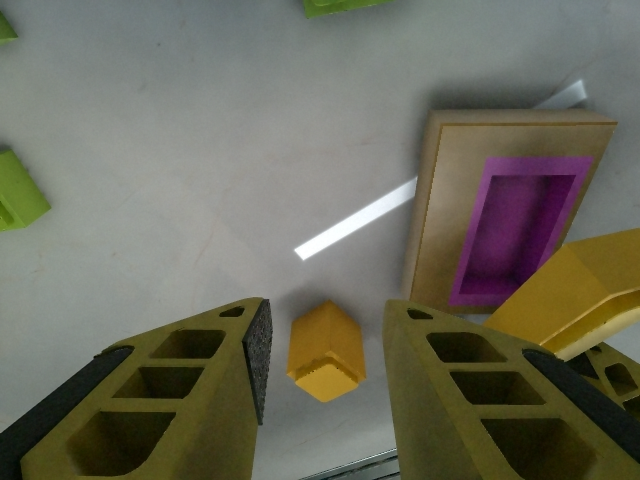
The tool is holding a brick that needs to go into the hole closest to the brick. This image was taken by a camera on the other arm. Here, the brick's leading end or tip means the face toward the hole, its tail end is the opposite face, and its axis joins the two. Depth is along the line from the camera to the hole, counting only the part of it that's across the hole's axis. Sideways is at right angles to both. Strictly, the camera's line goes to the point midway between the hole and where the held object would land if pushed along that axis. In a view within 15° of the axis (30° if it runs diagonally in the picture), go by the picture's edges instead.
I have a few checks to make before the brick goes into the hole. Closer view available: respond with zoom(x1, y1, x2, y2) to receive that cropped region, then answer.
zoom(350, 150, 640, 440)
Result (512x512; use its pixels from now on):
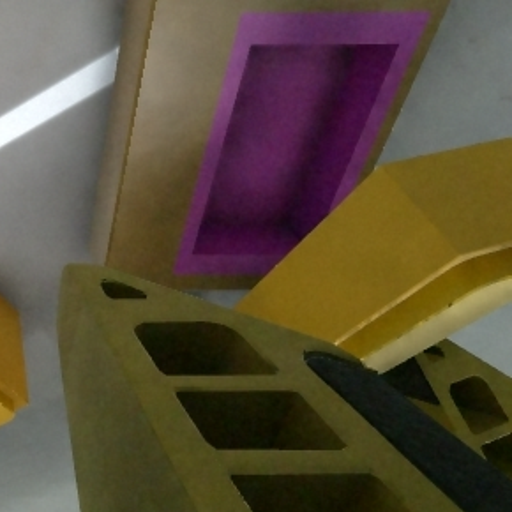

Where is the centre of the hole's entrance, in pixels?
[283, 161]

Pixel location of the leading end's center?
[345, 240]

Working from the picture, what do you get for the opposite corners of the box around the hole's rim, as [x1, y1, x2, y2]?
[191, 43, 399, 255]

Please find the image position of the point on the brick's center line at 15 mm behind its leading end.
[391, 300]

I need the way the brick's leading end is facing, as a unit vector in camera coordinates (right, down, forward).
[-0.28, -0.76, 0.58]

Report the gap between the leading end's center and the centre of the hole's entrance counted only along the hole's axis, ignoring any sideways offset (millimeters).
30.9

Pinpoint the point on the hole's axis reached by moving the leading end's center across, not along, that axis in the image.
[343, 239]

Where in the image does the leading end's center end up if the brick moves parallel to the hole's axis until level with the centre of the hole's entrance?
[284, 162]

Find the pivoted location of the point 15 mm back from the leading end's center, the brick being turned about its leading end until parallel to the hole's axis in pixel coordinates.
[383, 289]

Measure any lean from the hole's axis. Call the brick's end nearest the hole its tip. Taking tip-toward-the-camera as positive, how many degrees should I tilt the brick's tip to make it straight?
-25 degrees

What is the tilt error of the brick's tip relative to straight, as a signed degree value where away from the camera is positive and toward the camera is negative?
-25°

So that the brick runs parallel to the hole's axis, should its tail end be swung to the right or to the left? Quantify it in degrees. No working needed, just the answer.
0°

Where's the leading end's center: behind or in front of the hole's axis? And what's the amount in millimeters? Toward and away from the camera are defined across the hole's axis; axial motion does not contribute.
0.4 mm behind

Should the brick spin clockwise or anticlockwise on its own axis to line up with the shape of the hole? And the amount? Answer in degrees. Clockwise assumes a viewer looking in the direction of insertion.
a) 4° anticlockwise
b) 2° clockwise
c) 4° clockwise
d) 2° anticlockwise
a

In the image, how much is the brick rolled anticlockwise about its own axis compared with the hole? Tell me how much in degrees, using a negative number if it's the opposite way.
-4

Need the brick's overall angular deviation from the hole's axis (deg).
25
